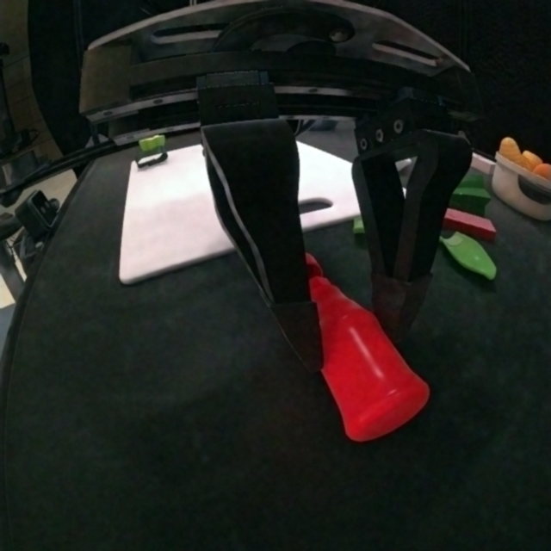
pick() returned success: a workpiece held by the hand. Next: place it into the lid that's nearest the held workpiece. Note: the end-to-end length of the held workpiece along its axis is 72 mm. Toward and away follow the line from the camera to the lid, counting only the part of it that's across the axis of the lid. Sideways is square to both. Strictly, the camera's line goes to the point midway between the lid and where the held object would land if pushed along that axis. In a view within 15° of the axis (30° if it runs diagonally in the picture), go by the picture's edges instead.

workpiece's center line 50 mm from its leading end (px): (364, 371)

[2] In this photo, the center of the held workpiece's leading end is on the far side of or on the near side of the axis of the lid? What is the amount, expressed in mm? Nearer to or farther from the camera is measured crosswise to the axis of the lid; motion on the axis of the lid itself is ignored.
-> near side, 2 mm

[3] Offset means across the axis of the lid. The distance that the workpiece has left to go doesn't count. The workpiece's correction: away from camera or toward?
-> Away from the camera.
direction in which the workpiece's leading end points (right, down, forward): [-0.26, -0.54, 0.80]

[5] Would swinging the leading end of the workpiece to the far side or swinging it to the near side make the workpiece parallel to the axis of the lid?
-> far side

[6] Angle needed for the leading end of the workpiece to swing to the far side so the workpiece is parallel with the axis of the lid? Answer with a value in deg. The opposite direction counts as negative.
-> 2.2
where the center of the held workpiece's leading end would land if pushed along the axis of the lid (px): (306, 275)
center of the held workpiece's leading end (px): (314, 289)
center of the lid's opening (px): (305, 279)
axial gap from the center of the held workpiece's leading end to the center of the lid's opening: 13 mm
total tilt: 2.2°
